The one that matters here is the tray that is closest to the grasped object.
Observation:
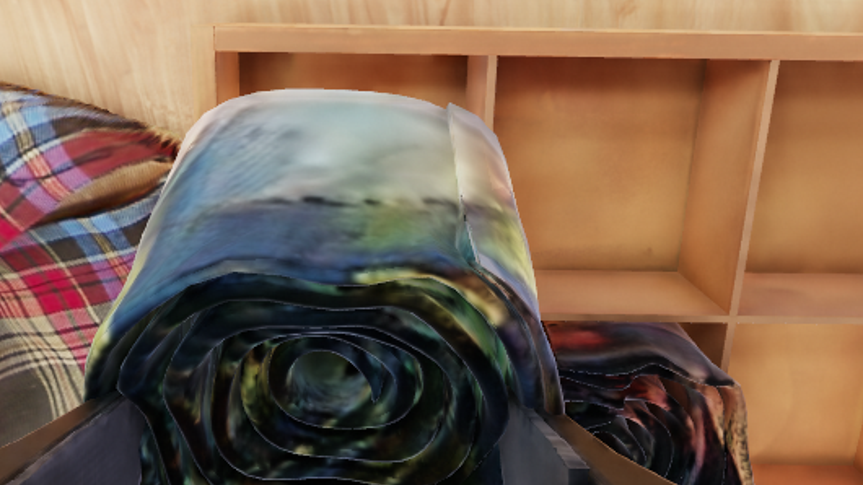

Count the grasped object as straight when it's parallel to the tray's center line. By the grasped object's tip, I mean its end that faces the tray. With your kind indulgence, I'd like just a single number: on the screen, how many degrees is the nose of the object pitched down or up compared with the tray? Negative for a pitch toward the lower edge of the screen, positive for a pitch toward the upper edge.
+20°

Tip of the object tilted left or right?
Right

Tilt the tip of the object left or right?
Left
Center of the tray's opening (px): (350, 188)
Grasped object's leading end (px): (343, 238)
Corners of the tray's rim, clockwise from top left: (214, 49), (489, 54), (473, 313), (224, 309)
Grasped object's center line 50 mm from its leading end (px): (331, 395)
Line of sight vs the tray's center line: 13 degrees
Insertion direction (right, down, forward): [0.00, -0.29, 0.96]
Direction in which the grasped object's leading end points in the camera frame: [0.03, -0.60, 0.80]
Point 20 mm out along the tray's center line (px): (349, 203)
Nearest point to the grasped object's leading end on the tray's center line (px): (347, 238)
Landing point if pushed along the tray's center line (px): (347, 188)
